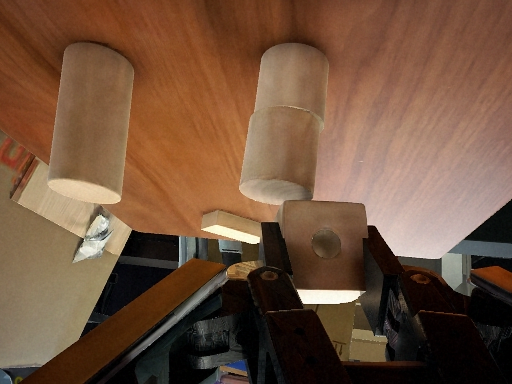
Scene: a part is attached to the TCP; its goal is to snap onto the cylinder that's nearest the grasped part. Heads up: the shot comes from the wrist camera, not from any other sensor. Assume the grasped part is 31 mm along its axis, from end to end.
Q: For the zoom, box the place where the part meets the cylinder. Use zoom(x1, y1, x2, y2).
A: zoom(180, 70, 470, 360)
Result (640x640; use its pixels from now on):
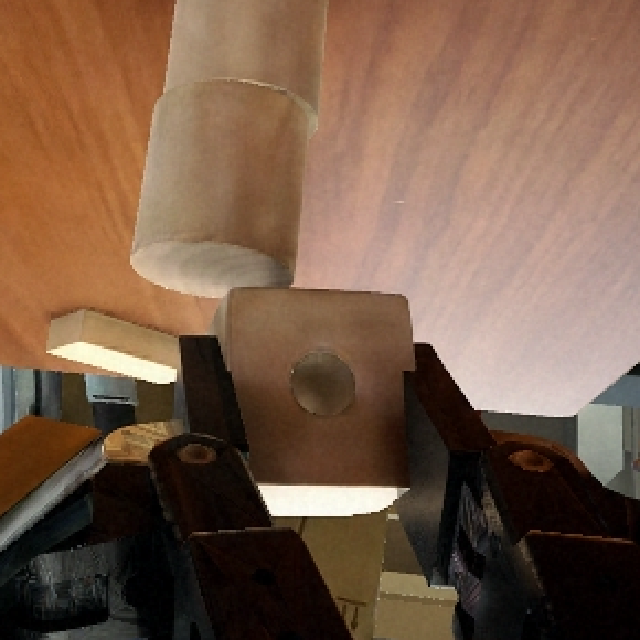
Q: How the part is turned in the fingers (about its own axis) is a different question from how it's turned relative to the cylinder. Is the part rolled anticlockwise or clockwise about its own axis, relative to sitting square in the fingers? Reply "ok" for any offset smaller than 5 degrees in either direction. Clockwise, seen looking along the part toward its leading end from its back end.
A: ok
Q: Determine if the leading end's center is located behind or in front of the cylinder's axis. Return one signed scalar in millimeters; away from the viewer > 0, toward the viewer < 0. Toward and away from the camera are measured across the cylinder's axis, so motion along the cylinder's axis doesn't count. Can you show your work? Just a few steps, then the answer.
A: Leading end at [298, 317], cylinder at [212, 272]
Gap along the axis ≈ 7.7 mm
Pushed straight on, it lands at [302, 274]
Its miss has a component of 7.3 px toward the viewer
Scale that way ≈ 1.94 px/mm
Offset = 7.3 / 1.94 = 3.8 mm
=> -3.8
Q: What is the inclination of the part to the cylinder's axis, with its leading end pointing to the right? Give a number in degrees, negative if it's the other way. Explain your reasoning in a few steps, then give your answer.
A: Leading end at [298, 317]
30 mm back along its center line: [304, 500]
If it were straight, that would be at [283, 499]
The difference has a component of 20.8 px to the right
At about 6.44 px/mm, that's 20.8 / 6.44 = 3.2 mm
Its back end leans asin(3.2 / 30) = 6° that way, so its leading end points to the left
=> -6
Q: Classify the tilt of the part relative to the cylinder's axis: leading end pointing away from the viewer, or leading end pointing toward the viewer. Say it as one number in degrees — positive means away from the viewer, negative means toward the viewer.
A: 2
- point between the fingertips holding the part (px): [297, 392]
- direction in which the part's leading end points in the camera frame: [0.01, -0.93, 0.37]
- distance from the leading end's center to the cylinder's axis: 15.8 mm
